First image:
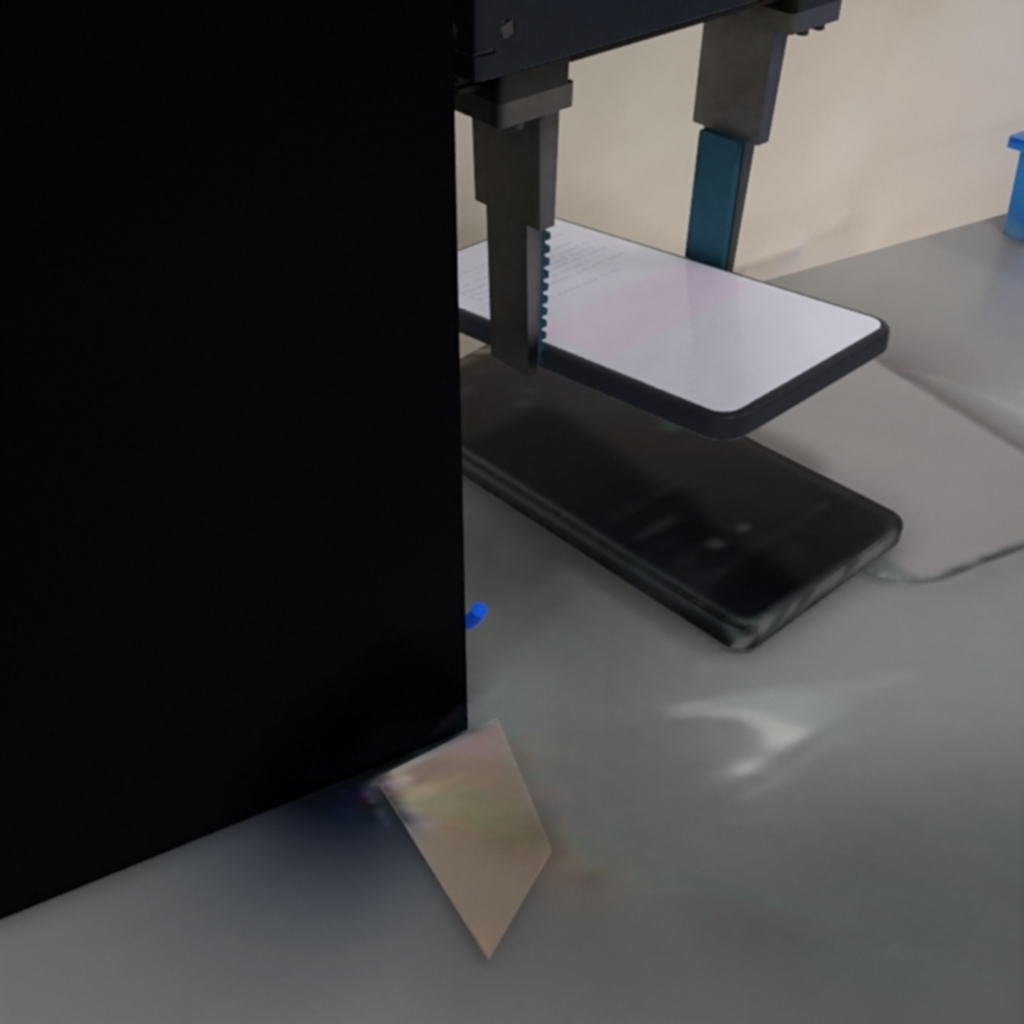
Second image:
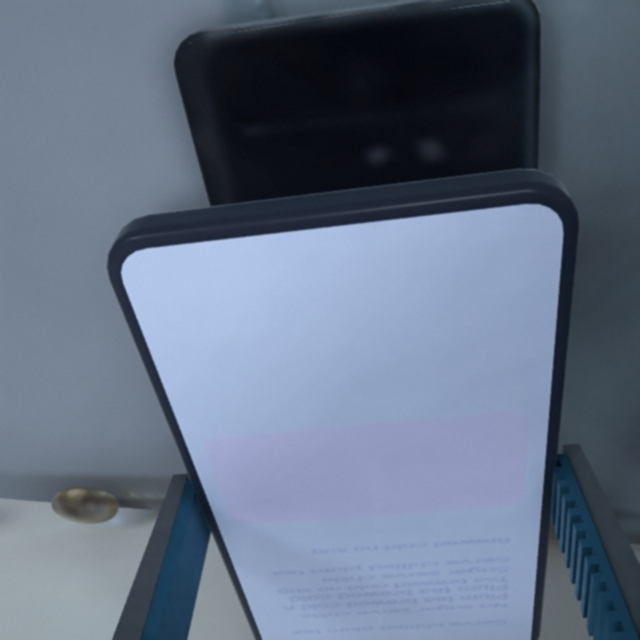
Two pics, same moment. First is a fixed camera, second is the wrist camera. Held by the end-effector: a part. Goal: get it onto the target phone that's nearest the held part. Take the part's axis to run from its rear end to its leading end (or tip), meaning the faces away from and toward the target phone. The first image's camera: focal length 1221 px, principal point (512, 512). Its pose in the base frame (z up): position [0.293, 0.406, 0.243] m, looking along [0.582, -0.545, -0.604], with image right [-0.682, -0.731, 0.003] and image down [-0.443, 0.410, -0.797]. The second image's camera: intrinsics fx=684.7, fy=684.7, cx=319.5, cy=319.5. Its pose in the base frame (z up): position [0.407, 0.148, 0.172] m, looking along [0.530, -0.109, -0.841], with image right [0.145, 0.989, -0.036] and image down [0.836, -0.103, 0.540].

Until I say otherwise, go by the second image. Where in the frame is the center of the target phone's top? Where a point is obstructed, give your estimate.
(389, 342)

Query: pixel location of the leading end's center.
(372, 474)

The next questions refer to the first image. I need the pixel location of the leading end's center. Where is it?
(622, 321)

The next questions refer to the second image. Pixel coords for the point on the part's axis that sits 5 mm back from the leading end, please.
(373, 491)

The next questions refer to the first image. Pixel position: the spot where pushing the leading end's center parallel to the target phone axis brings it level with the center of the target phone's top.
(615, 433)

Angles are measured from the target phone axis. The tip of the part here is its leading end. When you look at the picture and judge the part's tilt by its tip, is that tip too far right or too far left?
The tip is too far right.

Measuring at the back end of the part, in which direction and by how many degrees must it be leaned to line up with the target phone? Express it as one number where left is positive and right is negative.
-4°

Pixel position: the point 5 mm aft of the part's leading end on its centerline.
(622, 307)

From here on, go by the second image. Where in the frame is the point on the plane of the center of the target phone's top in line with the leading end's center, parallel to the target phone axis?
(368, 366)

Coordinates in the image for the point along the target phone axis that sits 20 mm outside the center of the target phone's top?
(393, 385)

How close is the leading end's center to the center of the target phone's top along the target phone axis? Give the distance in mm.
43.4 mm

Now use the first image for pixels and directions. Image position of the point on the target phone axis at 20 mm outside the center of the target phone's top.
(621, 400)

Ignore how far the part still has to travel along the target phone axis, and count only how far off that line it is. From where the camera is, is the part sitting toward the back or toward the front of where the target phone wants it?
back

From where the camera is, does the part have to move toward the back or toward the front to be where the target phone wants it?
front

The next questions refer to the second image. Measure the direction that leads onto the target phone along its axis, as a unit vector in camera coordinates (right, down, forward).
[0.04, -0.54, 0.84]

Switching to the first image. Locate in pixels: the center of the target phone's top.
(618, 450)

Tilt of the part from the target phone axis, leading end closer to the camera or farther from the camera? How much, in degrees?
closer, 3 degrees

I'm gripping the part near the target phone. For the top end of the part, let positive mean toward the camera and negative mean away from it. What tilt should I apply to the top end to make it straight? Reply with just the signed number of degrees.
3

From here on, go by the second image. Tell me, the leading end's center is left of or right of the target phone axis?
left

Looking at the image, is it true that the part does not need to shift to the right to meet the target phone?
No
